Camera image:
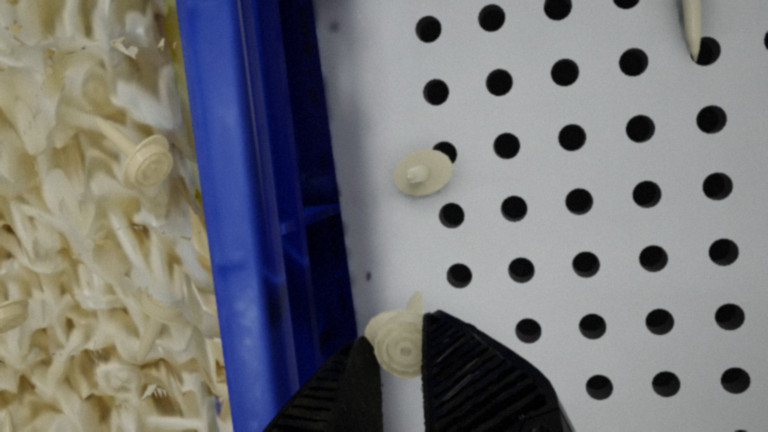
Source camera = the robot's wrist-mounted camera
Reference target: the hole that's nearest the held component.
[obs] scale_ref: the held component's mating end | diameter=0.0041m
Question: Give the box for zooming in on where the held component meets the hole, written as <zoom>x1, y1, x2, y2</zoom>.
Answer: <zoom>340, 210, 510, 380</zoom>
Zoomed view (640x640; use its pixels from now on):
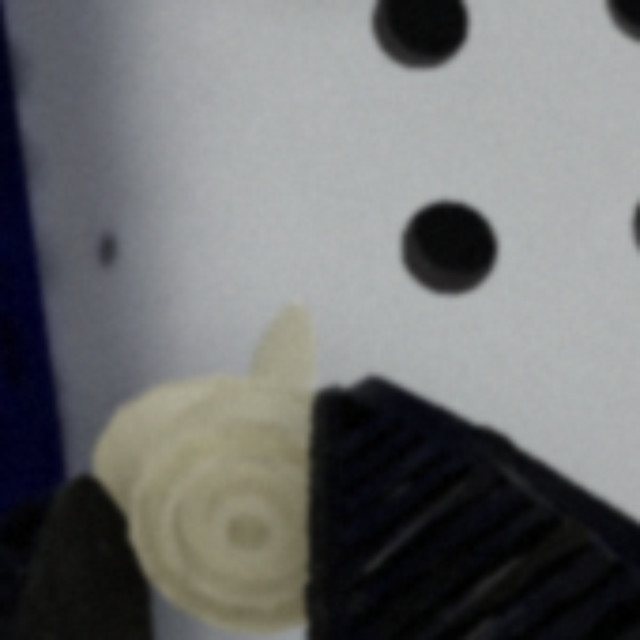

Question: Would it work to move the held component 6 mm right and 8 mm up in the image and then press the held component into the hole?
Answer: Not yet. That move goes the wrong way. Tilt the held component's back end 4 degrees left and 12 degrees up in the image, pivoting on its leading end. Shift the held component 6 mm right and 8 mm down in the image. Then guide it straight in.
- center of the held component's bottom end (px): (299, 295)
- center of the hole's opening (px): (449, 248)
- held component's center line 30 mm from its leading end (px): (260, 471)
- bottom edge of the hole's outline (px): (448, 295)

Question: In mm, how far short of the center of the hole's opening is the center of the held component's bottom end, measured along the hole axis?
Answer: Unclear when looking along the axis: probably 42 to 70 mm. A side view would help.
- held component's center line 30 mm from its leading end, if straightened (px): (231, 386)
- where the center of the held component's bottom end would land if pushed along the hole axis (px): (393, 169)
